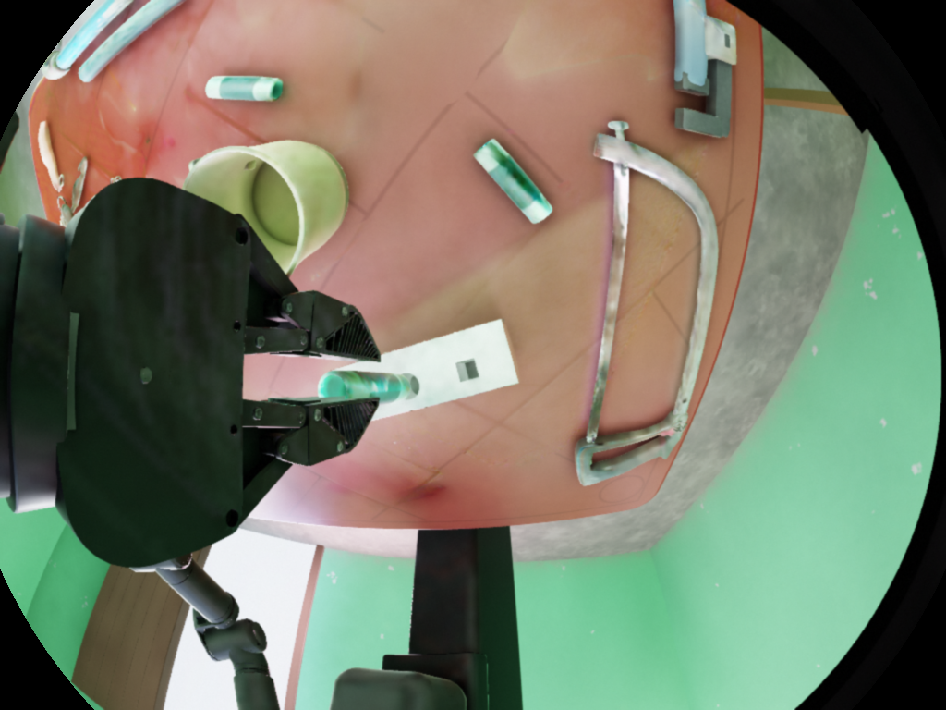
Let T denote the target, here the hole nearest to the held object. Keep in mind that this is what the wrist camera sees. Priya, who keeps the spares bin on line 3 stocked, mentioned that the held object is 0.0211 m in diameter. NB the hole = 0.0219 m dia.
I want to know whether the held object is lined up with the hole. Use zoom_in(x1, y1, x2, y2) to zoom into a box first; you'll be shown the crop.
zoom_in(350, 310, 460, 420)
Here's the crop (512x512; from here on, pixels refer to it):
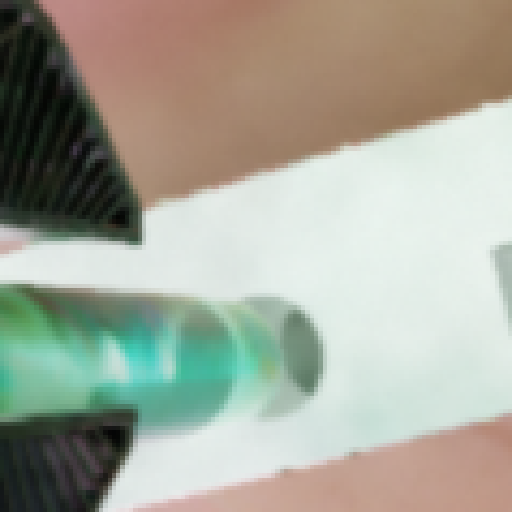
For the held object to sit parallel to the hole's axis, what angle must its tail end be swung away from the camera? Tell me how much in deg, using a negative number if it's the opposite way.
+1
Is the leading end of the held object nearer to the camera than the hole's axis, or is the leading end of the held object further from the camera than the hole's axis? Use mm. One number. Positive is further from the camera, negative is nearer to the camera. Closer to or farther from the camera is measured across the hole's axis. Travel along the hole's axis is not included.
-3.9
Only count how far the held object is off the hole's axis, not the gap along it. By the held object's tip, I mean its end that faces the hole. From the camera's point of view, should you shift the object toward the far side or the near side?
The far side
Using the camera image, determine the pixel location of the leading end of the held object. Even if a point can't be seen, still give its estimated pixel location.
(225, 363)
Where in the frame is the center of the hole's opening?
(264, 357)
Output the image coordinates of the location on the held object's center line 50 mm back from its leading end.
(89, 369)
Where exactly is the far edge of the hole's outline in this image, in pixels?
(207, 367)
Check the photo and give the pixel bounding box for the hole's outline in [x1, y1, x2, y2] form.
[206, 294, 323, 419]
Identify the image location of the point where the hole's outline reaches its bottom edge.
(275, 419)
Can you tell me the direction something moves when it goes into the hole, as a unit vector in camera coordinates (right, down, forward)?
[0.16, 0.02, 0.99]
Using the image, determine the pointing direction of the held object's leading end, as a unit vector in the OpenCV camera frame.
[0.16, 0.07, 0.99]
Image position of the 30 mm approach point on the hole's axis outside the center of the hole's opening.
(200, 368)
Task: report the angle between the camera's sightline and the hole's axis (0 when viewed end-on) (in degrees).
20 degrees
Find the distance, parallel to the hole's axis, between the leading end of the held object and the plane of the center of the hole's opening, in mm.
28.8 mm
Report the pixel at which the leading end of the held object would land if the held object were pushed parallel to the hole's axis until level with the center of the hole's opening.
(284, 353)
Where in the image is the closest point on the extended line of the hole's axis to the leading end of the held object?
(203, 368)
